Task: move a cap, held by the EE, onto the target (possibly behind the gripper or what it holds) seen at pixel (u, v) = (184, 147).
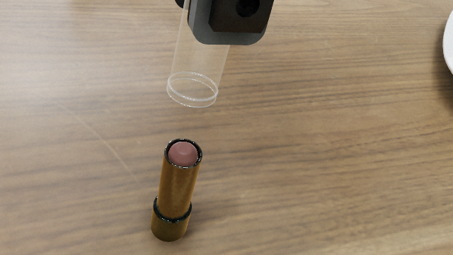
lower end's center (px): [191, 92]
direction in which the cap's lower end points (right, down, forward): [-0.25, 0.77, 0.59]
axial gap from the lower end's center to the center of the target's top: 21 mm
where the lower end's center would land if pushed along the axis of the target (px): [183, 131]
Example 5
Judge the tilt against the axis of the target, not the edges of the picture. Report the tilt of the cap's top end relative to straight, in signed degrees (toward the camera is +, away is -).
-9°
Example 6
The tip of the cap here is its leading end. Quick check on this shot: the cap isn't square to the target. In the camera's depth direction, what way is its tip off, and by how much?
Toward the camera, 9°
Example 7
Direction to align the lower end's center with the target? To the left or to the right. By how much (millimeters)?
1 mm right
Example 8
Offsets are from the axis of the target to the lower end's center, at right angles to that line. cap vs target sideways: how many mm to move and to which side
1 mm, right
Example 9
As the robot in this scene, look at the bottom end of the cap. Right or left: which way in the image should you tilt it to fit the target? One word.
right
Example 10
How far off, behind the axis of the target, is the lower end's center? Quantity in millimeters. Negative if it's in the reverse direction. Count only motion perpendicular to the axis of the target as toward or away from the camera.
8
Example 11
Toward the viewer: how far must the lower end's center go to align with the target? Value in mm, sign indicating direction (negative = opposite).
8
